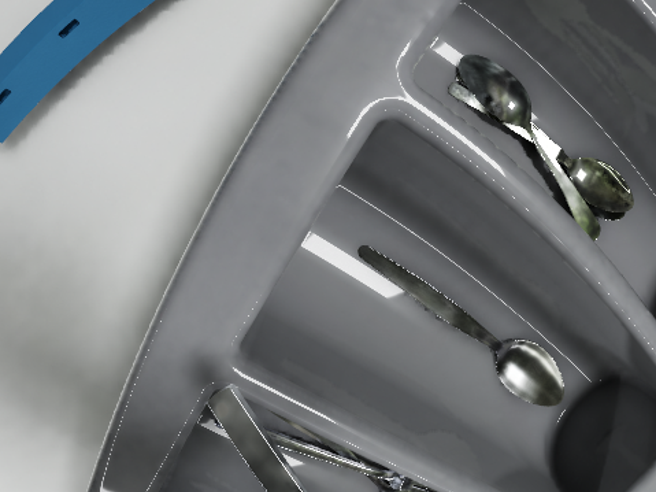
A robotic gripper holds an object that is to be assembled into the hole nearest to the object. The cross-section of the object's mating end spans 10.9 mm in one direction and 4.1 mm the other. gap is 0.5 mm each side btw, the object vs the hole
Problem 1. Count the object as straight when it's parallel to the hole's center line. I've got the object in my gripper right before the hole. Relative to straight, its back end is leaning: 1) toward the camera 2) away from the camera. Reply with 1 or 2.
2
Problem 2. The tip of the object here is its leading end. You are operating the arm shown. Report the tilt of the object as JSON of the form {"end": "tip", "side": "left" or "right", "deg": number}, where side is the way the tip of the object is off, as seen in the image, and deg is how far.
{"end": "tip", "side": "left", "deg": 6}
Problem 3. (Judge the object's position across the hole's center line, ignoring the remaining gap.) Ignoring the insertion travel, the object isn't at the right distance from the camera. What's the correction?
Bring it closer to the camera.
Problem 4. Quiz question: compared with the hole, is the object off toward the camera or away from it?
Away from it
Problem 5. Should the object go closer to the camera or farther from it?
Closer
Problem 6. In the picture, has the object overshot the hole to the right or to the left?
It has overshot to the left.
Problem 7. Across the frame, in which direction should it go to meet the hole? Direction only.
right
